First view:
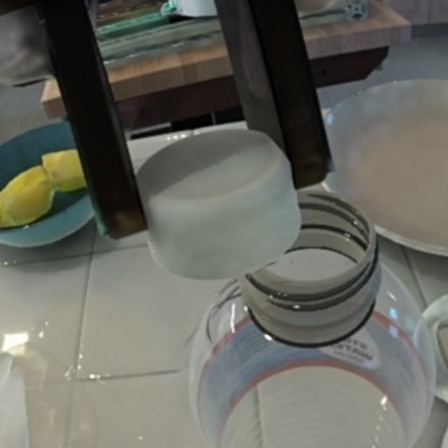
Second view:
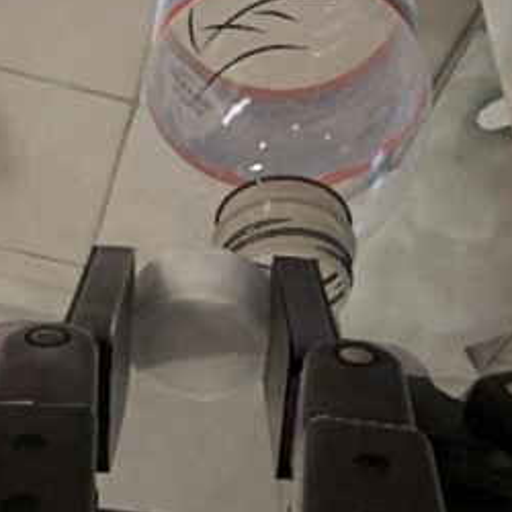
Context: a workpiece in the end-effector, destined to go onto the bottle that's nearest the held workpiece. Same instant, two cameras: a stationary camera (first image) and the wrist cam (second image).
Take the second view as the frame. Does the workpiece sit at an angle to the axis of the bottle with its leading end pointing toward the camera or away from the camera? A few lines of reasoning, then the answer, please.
Leading end at [203, 301]
10 mm back along its center line: [200, 341]
If it were straight, that would be at [200, 346]
The difference has a component of 4.8 px toward the camera
At about 3.52 px/mm, that's 4.8 / 3.52 = 1.4 mm
Its rear end leans asin(1.4 / 10) = 8° that way, so its leading end points away from the camera
Answer: Away
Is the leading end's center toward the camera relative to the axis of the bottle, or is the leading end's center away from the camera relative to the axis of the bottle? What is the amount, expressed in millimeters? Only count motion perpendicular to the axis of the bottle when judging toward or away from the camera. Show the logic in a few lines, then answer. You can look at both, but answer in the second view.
The second view: leading end at [203, 301], bottle at [282, 293]
The first view: leading end at [224, 228], bottle at [308, 232]
Let g be the gap along the axis, d the offset away from the second view's camera, and s the offset to the right in the second view
s ≈ -14.0 mm
In the second view it looks 1.5 mm out along the axis: 0.77 g + 0.64 d + 0.03 s = 1.5
In the first view it looks 1.2 mm out along the axis: 0.71 g - 0.64 d + 0.3 s = 1.2
Solving: g = 4.9 mm, d = -3.0 mm
Answer: Toward, 3.0 mm
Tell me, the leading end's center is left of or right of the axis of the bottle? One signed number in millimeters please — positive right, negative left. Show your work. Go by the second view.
Leading end at [203, 301], bottle at [282, 293]
Gap along the axis ≈ 4.9 mm
Pushed straight on, it lands at [205, 279]
Its miss has a component of 77.8 px left
Scale that way ≈ 5.54 px/mm
Offset = 77.8 / 5.54 = 14.0 mm
Answer: -14.0
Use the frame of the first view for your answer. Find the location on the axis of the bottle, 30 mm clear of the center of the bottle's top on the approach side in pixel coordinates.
[298, 79]
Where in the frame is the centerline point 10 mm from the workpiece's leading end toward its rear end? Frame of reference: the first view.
[212, 178]
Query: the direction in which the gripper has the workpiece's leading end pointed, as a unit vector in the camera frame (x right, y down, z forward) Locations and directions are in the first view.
[0.19, 0.81, 0.56]
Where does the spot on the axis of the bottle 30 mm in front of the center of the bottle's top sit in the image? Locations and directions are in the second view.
[282, 438]
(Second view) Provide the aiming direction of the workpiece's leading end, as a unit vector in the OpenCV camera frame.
[0.08, -0.65, 0.76]
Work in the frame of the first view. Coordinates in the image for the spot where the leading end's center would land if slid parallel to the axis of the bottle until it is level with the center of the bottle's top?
[228, 249]
